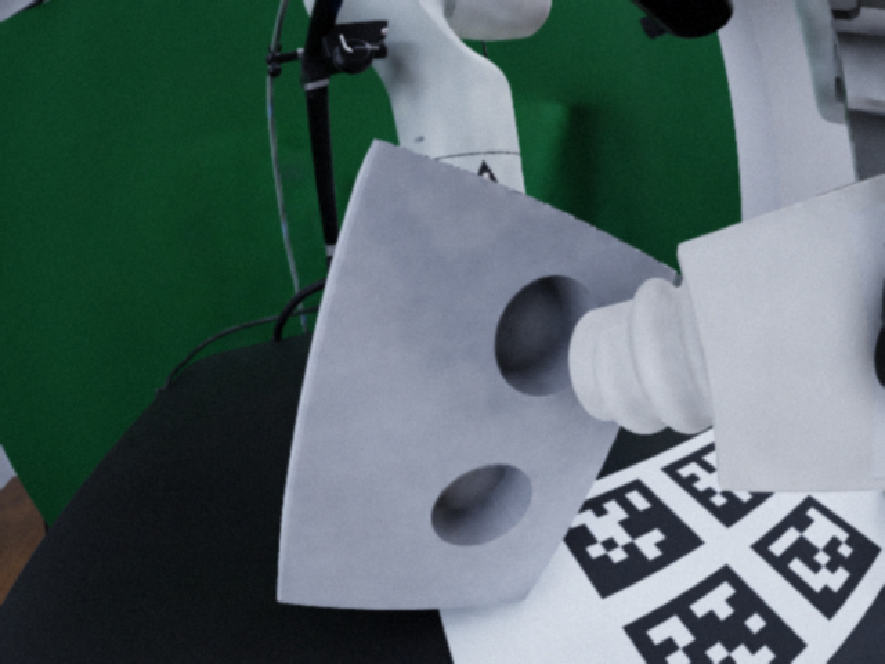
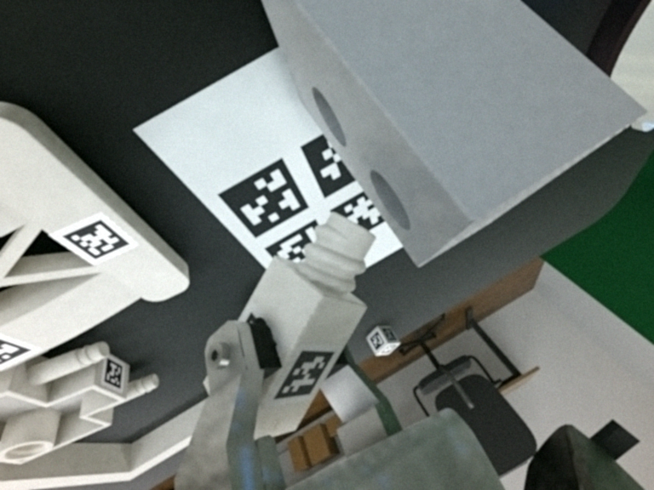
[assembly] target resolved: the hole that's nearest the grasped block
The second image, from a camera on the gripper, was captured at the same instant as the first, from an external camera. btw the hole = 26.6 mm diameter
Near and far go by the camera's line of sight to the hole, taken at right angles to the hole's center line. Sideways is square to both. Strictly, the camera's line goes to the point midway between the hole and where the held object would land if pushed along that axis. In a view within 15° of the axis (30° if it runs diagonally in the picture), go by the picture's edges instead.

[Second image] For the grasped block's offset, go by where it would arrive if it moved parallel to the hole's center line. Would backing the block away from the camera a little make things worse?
Yes

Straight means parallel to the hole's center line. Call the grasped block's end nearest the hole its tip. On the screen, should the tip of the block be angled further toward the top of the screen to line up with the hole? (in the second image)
No

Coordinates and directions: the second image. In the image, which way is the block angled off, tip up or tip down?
Tip up

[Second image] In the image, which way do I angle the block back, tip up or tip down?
Tip down
